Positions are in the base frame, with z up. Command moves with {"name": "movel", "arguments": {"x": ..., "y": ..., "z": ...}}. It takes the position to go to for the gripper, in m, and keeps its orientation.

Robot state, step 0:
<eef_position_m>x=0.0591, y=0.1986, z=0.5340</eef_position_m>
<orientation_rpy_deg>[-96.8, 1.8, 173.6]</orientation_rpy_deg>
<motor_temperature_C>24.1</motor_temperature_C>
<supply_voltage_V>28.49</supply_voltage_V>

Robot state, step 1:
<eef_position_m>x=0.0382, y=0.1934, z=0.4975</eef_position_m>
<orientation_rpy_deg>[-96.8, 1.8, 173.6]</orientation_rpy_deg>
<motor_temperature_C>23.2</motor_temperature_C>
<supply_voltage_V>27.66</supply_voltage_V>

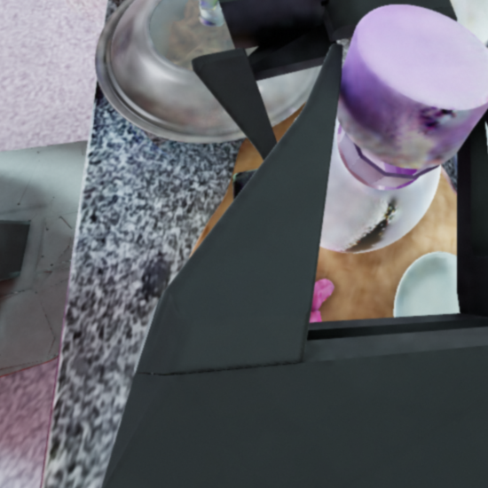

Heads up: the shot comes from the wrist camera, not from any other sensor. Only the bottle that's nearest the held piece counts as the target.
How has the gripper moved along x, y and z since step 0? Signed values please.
x=-0.0209, y=-0.0052, z=-0.0365

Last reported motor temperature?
23.2 C
